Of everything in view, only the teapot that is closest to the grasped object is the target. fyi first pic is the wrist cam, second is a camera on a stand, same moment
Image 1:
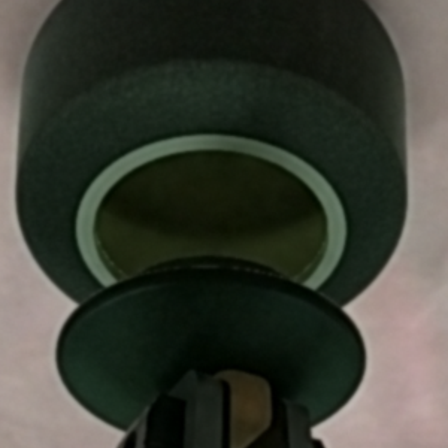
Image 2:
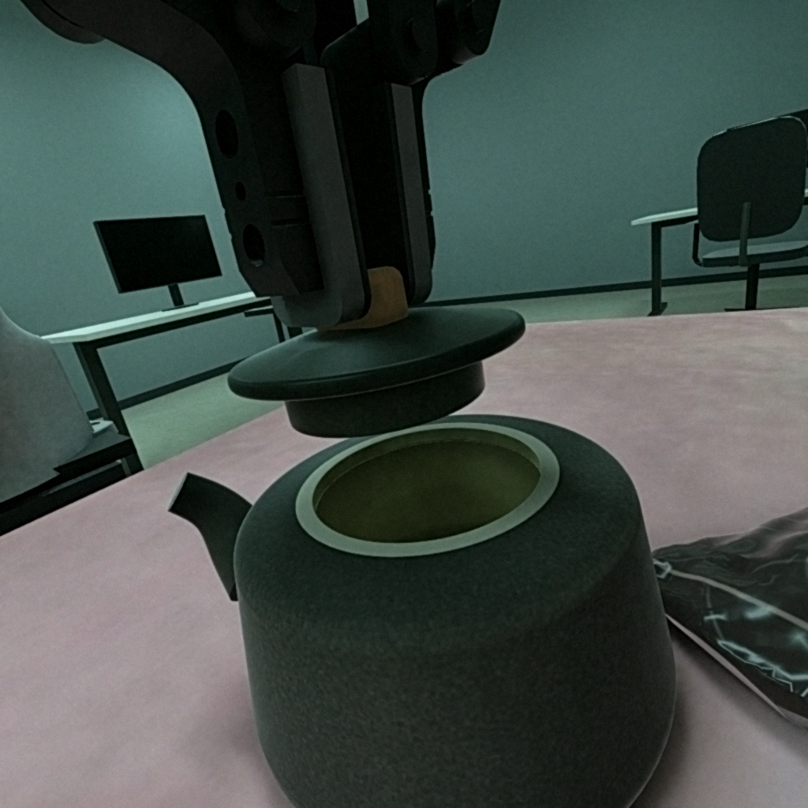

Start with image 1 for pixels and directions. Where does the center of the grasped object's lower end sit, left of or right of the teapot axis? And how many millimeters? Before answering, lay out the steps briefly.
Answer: Leading end at (211, 322), teapot at (211, 241)
Gap along the axis ≈ 18.1 mm
Pushed straight in, it lands at (211, 257)
Its miss has a component of 0.6 px right
Scale that way ≈ 4.62 px/mm
Offset = 0.6 / 4.62 = 0.1 mm
So: 0.1 mm right

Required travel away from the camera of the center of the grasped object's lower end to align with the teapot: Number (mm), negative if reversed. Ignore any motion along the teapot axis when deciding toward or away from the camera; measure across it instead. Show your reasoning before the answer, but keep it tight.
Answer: Image 1: leading end at (211, 322), teapot at (211, 241)
Image 2: leading end at (387, 398), teapot at (423, 472)
Let g be the gap along the axis, d the offset away from image 1's camera, and s the offset to the right in image 1
s ≈ 0.1 mm
In image 1 it looks 16.6 mm out along the axis: 0.72 g + 0.69 d = 16.6
In image 2 it looks -4.9 mm across the axis (right is positive): -0.95 d - 0.31 s = -4.9
Solving: g = 18.1 mm, d = 5.1 mm
So: -5.1

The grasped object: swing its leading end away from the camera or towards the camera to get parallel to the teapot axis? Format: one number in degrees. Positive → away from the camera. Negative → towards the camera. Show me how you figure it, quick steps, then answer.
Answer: Leading end at (211, 322)
10 mm back along its center line: (210, 363)
If it were straight, that would be at (211, 363)
The difference has a component of 0.4 px away from the camera
At about 2.9 px/mm, that's 0.4 / 2.9 = 0.1 mm
Its tail end leans asin(0.1 / 10) = 1° that way, so its leading end points towards the camera
So: 1

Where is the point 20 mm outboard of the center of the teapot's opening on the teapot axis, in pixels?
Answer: (210, 314)

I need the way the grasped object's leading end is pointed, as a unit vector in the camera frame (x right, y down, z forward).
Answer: [-0.05, -0.65, 0.76]

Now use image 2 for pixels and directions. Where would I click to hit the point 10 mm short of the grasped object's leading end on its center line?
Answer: (378, 353)

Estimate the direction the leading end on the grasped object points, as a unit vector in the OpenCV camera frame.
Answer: [0.18, 0.94, 0.30]

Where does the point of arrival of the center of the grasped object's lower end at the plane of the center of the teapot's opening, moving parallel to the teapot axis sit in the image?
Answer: (402, 473)

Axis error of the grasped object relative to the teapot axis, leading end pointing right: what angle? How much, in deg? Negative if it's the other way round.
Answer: 1

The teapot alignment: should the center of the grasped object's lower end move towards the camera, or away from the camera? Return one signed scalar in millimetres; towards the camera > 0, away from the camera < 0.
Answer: 1.6
